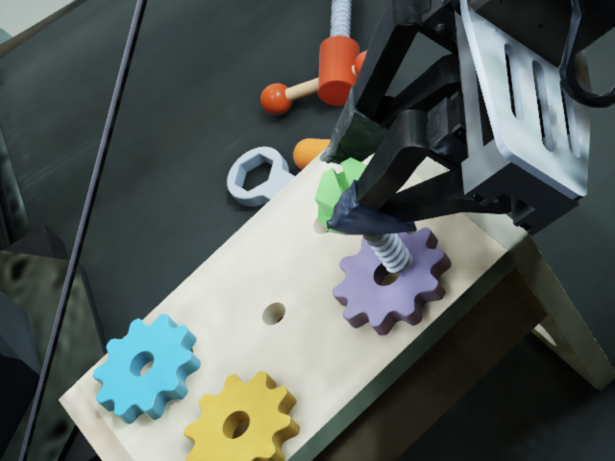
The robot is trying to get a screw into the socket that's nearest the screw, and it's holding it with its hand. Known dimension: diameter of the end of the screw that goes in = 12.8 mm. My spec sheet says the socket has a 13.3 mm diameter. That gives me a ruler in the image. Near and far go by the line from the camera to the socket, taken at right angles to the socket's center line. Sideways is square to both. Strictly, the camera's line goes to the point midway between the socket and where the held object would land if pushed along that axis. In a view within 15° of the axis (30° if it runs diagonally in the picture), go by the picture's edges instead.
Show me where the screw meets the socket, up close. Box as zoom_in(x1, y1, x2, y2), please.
zoom_in(330, 200, 430, 300)
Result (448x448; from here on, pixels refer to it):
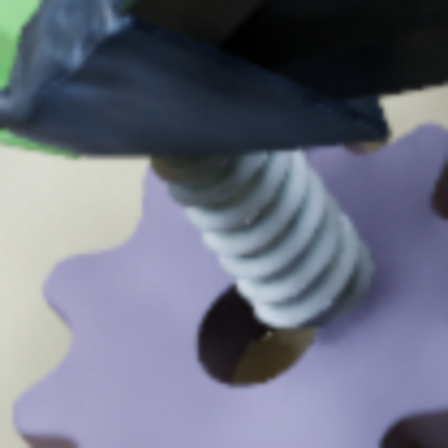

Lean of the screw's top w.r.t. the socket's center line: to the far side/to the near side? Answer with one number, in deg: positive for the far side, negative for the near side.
1.9

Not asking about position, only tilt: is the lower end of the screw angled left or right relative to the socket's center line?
left
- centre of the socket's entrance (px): [257, 327]
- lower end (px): [323, 284]
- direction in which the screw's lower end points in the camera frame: [0.44, 0.58, 0.68]
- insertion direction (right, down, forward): [0.46, 0.54, 0.71]

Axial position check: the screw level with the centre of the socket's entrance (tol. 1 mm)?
yes
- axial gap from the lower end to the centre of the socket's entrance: 1 mm
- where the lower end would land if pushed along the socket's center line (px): [326, 289]
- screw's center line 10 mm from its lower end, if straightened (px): [280, 230]
